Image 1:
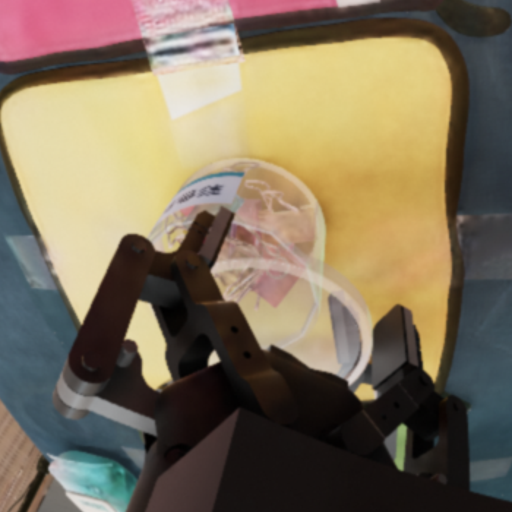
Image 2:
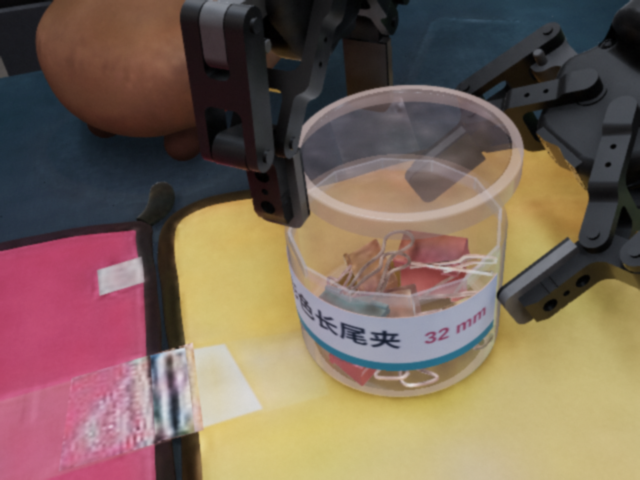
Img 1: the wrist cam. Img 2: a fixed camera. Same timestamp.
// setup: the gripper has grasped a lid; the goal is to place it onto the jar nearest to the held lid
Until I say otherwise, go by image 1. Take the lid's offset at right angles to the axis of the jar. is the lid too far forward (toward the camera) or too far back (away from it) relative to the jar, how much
too far back, 3 mm
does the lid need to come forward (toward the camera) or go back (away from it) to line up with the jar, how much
forward, 3 mm
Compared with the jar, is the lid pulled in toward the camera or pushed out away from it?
Pushed out
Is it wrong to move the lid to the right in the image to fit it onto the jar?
Yes
